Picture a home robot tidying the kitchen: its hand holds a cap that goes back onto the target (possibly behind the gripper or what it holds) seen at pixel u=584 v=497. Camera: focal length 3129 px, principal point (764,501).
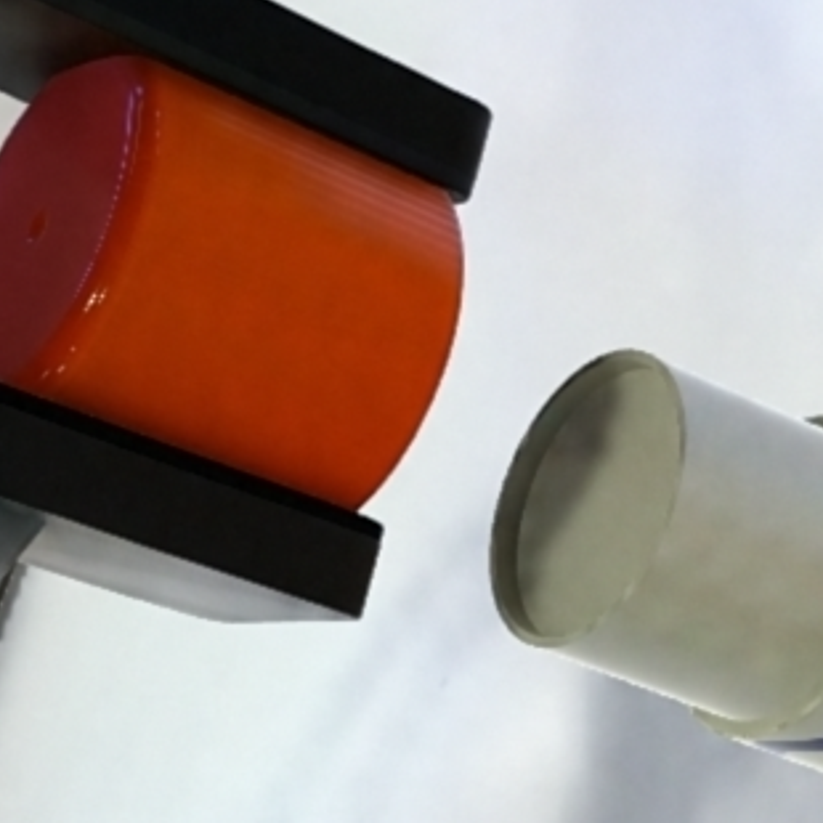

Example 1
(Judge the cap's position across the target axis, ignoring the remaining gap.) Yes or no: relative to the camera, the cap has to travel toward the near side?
No
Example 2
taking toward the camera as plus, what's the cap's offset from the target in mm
+3.3 mm
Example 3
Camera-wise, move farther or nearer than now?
Farther
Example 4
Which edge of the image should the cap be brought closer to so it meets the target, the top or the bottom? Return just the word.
bottom
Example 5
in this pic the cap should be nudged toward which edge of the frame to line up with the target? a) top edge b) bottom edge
b
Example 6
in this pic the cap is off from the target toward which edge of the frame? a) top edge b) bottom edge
a
